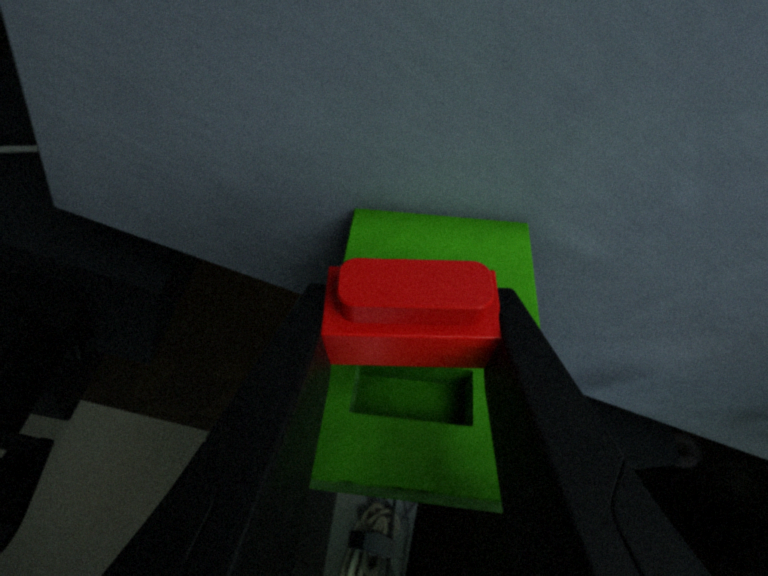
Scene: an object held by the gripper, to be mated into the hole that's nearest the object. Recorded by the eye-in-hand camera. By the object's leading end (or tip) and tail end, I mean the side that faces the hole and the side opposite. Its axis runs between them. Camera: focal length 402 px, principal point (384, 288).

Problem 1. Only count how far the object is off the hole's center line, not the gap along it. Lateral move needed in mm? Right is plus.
3.6 mm

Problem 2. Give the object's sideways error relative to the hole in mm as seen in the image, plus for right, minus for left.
-3.6 mm

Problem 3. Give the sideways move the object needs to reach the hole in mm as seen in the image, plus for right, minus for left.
+3.6 mm

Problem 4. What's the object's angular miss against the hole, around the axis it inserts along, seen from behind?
5 degrees counterclockwise

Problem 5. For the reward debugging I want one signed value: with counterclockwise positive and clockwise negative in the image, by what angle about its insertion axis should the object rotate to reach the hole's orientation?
-5°

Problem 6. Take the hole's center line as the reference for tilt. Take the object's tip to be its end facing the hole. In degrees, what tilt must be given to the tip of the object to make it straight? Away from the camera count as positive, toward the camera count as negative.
-3°
